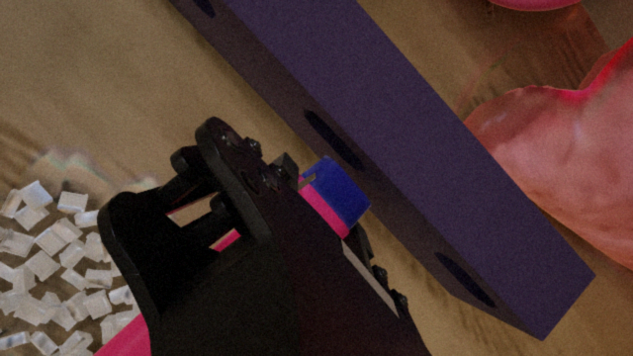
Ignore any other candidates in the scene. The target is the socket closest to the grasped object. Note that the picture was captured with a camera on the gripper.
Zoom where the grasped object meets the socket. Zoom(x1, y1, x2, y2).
zoom(240, 70, 450, 280)
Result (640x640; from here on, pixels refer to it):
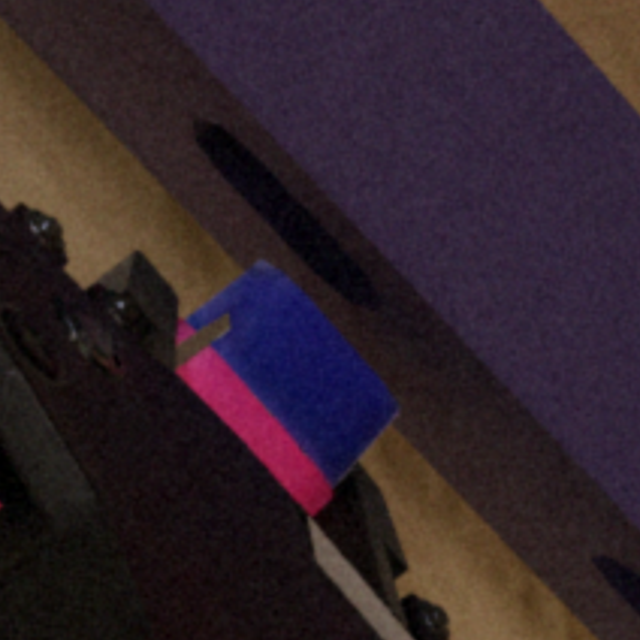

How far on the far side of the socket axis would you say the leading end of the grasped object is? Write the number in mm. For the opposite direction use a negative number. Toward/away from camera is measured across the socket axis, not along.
0
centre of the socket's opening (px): (285, 216)
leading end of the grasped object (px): (329, 338)
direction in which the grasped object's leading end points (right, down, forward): [0.72, -0.68, 0.15]
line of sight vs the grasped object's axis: 79 degrees
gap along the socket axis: 6 mm
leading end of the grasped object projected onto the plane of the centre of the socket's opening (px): (368, 297)
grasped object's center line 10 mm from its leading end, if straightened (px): (266, 402)
